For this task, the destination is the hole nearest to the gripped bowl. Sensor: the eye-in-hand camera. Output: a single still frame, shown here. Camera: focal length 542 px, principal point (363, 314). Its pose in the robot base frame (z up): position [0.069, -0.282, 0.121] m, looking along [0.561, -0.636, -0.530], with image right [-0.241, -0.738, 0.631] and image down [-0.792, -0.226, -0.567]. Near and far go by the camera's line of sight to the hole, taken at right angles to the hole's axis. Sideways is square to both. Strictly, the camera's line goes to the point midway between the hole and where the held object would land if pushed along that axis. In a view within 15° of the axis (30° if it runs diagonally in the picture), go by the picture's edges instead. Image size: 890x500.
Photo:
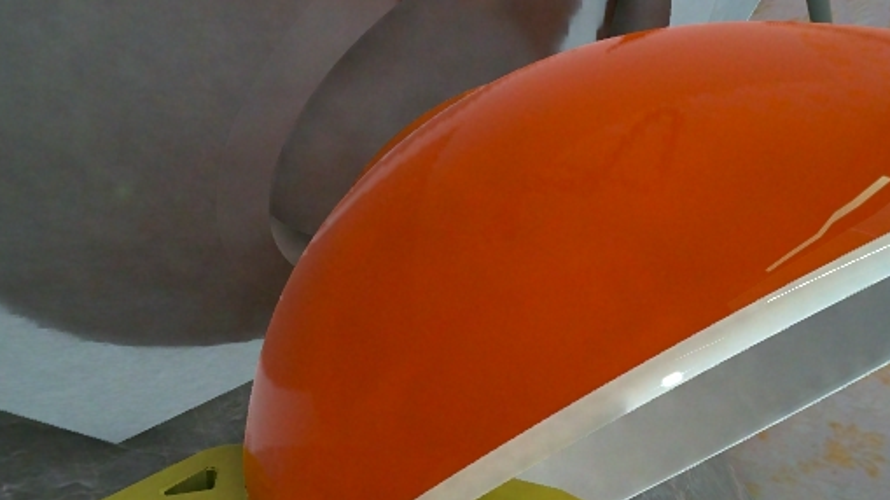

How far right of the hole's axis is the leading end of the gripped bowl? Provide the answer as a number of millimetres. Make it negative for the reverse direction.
-6
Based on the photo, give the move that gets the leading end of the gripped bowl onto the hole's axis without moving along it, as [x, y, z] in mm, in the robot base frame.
[0.9, -3.5, 5.7]
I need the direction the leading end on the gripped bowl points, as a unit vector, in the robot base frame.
[0.99, 0.15, -0.06]
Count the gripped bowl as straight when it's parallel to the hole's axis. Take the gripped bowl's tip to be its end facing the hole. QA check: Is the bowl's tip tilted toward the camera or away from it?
The tip is tilted 6° away from the camera.
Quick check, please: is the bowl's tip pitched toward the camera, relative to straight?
No
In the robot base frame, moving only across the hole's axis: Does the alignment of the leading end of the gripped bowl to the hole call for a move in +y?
no
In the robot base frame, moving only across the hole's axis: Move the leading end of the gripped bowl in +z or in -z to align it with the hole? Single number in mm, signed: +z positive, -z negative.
6
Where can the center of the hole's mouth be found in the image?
(469, 158)
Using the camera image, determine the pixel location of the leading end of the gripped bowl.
(459, 203)
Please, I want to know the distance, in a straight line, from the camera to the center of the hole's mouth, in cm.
11.6 cm
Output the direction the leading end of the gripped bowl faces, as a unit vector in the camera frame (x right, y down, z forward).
[-0.38, -0.78, 0.49]
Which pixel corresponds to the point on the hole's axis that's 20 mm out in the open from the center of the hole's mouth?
(521, 233)
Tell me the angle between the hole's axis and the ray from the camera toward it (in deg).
59 deg
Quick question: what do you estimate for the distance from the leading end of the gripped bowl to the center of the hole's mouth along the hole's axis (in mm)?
8 mm
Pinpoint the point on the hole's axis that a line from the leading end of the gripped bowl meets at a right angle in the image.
(489, 187)
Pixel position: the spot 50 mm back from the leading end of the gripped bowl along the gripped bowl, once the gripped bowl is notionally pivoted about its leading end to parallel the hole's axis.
(609, 435)
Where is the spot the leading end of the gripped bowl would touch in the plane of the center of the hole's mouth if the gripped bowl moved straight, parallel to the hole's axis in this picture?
(440, 173)
